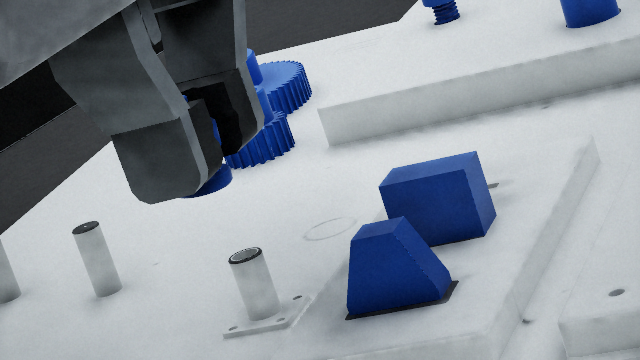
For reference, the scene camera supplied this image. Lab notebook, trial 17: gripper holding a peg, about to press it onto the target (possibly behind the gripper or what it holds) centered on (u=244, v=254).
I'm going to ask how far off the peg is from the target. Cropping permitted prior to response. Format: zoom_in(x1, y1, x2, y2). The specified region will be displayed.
zoom_in(130, 130, 310, 310)
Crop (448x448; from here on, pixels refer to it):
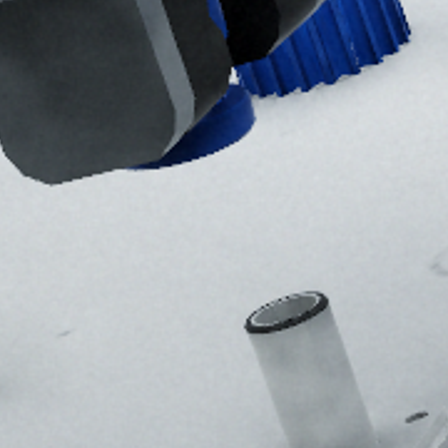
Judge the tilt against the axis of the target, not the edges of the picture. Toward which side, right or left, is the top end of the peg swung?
right
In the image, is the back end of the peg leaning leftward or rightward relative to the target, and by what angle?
Rightward, 4°
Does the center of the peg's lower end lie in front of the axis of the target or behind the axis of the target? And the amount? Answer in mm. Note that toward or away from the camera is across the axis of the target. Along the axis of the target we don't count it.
Behind, 1.1 mm
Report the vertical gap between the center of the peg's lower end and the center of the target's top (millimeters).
18.4 mm
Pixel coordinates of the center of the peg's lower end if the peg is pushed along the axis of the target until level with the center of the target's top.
(245, 320)
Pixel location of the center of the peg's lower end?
(182, 143)
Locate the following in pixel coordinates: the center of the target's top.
(285, 309)
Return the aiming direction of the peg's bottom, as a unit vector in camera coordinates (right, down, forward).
[0.24, 0.93, 0.28]
